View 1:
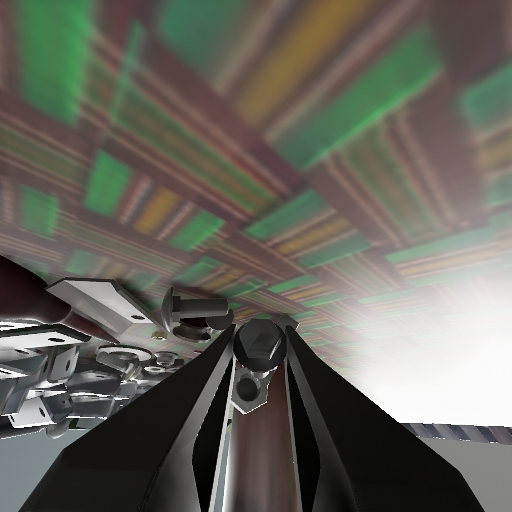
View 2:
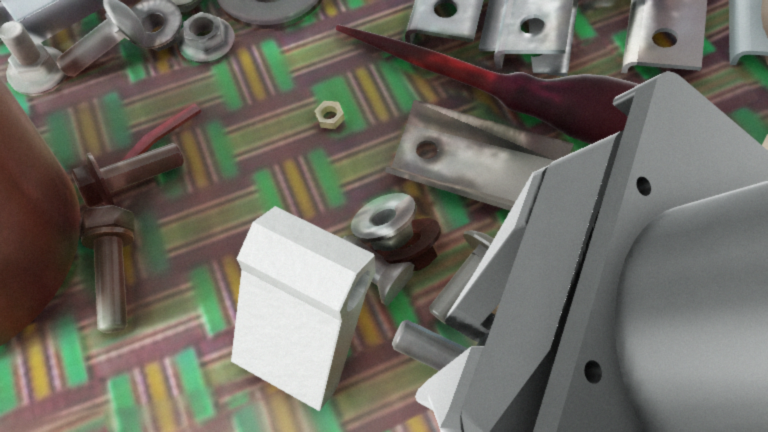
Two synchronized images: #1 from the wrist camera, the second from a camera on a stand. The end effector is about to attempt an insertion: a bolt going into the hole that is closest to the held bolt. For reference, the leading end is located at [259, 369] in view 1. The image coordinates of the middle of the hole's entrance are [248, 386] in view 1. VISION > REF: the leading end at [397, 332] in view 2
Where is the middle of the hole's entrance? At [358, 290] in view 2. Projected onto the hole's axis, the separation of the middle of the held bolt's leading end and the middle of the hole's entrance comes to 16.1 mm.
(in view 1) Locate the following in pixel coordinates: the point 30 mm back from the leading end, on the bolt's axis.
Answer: [260, 340]

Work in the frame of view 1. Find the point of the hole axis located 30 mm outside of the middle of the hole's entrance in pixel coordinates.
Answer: [252, 380]

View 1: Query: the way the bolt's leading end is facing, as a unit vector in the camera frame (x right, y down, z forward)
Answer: [0.00, 0.76, 0.64]

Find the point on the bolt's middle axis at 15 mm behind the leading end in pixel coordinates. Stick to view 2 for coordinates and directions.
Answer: [440, 353]

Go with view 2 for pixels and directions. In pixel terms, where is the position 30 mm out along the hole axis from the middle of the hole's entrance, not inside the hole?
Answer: [443, 333]

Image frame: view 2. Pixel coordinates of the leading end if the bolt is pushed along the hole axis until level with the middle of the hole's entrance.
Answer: [353, 310]

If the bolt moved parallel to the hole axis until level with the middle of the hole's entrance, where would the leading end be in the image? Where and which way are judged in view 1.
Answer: [256, 374]

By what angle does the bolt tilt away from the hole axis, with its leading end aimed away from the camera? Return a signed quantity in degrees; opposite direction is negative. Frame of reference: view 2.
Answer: -14.7

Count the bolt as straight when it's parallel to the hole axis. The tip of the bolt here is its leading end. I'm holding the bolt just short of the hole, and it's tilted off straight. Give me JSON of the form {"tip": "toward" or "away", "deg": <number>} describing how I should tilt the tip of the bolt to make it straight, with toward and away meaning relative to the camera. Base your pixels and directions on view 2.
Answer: {"tip": "away", "deg": 14.7}

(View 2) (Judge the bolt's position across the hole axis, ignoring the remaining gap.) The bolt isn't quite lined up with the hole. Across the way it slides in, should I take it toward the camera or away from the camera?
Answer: toward

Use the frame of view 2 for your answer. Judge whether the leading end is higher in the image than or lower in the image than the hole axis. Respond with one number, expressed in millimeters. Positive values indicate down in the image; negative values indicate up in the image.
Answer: 6.2

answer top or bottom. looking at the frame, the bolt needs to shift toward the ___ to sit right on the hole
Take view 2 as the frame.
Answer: top
